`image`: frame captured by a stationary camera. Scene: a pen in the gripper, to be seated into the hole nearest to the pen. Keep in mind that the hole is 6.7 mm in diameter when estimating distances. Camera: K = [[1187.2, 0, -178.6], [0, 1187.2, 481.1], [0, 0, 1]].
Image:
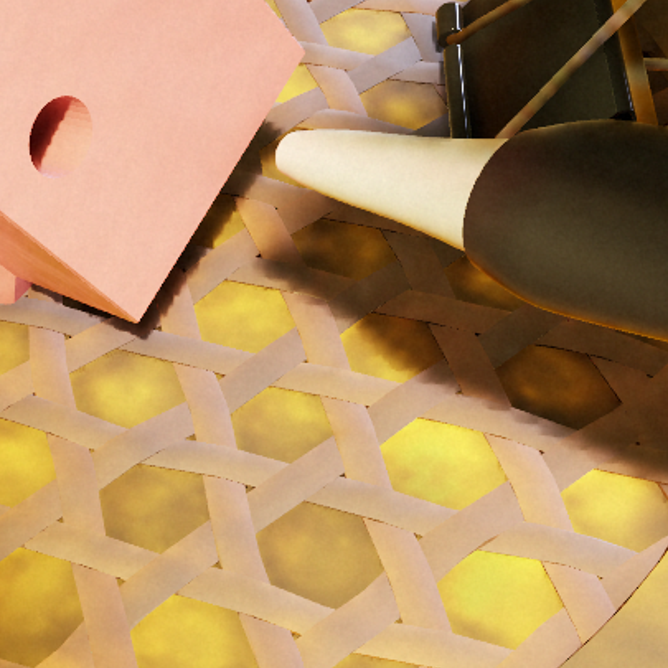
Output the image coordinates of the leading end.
(287, 152)

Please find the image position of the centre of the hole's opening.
(61, 137)

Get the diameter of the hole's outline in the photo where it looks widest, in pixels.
84

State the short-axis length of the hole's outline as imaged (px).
61

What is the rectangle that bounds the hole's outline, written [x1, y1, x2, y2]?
[28, 95, 92, 178]

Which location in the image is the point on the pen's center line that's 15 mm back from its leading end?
(476, 194)

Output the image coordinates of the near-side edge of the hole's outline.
(30, 131)

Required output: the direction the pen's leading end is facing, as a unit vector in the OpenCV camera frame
[-0.46, -0.39, 0.80]

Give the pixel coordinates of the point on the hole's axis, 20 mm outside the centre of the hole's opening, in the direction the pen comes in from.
(244, 179)

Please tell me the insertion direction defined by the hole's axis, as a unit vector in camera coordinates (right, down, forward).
[-0.48, -0.38, 0.79]

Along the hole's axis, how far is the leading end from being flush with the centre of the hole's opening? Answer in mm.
19.7 mm

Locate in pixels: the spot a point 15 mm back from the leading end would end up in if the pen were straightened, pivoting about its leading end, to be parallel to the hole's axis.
(482, 190)

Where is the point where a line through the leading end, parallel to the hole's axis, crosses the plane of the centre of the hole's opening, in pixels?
(102, 115)

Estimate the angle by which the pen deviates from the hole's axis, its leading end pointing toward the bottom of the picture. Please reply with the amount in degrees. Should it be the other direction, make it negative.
-1

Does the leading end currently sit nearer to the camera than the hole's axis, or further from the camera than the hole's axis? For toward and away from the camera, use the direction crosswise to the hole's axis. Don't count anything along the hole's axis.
further

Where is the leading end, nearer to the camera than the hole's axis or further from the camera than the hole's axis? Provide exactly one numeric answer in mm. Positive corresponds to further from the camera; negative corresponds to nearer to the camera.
3.9

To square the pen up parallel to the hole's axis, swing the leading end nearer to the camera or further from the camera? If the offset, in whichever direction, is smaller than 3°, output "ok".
ok
